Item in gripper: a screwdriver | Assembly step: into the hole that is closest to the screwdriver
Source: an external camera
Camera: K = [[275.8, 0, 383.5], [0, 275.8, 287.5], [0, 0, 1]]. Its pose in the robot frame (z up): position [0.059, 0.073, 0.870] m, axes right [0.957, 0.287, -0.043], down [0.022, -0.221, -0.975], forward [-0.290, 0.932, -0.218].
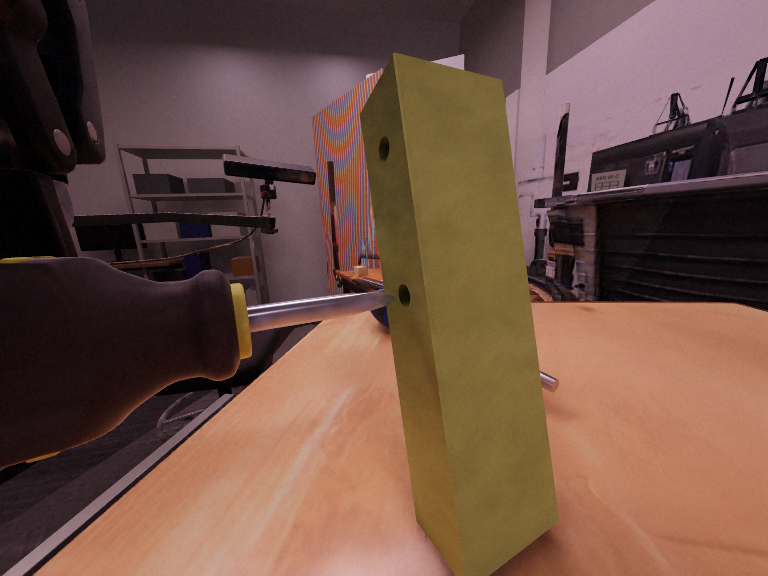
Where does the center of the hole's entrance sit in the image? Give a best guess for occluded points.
(404, 295)

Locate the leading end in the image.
(393, 298)

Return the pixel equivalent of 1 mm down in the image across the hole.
3.4

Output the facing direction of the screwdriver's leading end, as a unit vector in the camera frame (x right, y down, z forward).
[0.87, -0.11, 0.48]

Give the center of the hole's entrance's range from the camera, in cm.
8.2 cm

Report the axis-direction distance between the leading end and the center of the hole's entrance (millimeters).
3

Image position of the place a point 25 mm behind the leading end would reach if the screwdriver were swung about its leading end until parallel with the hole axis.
(307, 312)

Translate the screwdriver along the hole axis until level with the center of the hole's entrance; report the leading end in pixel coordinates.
(403, 296)

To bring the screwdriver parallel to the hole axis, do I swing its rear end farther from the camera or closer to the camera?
Farther

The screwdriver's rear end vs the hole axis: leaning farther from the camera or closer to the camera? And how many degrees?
4 degrees closer

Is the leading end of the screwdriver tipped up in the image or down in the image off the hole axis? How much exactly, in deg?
1 degree down

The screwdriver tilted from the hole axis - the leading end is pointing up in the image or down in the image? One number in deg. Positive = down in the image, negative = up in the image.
+1

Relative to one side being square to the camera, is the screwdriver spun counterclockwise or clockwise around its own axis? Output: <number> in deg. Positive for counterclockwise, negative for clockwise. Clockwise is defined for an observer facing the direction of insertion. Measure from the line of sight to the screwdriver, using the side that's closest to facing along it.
+6

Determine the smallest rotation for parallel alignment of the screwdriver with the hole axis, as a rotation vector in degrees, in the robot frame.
[1, -2, -3]

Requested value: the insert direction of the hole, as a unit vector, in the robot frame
[0.73, 0.68, 0.00]

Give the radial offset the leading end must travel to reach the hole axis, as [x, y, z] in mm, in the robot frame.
[0.1, -0.1, 0.3]
